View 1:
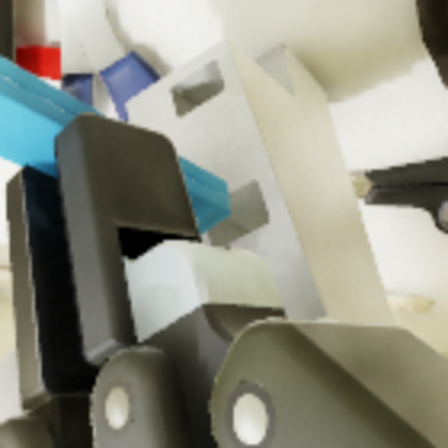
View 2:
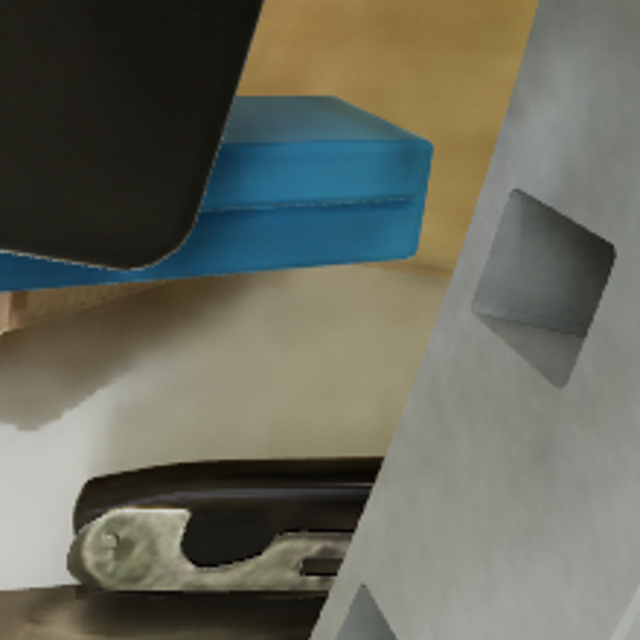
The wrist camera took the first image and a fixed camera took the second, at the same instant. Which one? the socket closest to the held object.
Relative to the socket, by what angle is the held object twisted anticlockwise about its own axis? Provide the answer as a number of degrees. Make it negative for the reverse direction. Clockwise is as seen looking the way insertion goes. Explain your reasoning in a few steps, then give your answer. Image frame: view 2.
Across its leading end, its midline runs from [369, 228] to [384, 115]
Matched to the socket, that would run from [369, 229] to [384, 114]
So it's rolled about 1° clockwise
Final answer: -1
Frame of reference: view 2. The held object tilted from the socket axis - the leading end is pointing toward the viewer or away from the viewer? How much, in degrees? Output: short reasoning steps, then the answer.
If it were straight, the held object would be seen about 65° from end-on
It's seen about 57° from end-on
Its rear end leans 65 - 57 = 8° toward the viewer, so its leading end points away from the viewer
Final answer: 8° away
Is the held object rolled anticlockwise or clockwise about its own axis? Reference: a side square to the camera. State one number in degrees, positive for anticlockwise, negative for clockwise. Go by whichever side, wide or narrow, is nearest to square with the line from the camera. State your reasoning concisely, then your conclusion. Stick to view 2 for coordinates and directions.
Across its leading end, its midline runs from [369, 228] to [384, 115]
Square to the camera, that would run from [378, 232] to [374, 113]
So it's rolled about 18° clockwise
Final answer: -18
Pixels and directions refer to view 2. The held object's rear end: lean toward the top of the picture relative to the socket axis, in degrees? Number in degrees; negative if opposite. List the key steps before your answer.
Leading end at [377, 172]
10 mm back along its center line: [247, 176]
If it were straight, that would be at [243, 140]
The difference has a component of 35.0 px toward the bottom of the picture
At about 15.31 px/mm, that's 35.0 / 15.31 = 2.3 mm
Its rear end leans asin(2.3 / 10) = 13° that way, so its leading end points toward the top of the picture
Final answer: -13
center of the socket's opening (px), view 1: [234, 215]
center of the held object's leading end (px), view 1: [208, 213]
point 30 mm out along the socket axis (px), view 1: [153, 173]
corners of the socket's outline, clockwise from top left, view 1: [201, 209], [256, 178], [271, 221], [212, 252]
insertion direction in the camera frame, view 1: [0.57, 0.44, 0.70]
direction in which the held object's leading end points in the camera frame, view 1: [0.73, 0.48, 0.49]
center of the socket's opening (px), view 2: [537, 282]
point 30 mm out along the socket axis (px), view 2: [156, 198]
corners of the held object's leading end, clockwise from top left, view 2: [336, 92], [439, 140], [420, 262], [323, 199]
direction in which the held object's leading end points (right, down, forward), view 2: [0.96, -0.06, 0.28]
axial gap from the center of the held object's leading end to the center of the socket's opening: 15.0 mm
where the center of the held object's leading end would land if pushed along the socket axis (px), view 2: [549, 217]
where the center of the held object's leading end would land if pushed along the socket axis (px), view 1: [245, 231]
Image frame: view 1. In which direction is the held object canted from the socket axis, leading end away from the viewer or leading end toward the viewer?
toward
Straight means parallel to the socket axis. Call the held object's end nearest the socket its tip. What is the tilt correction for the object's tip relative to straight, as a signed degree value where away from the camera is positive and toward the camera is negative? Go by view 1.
+15°
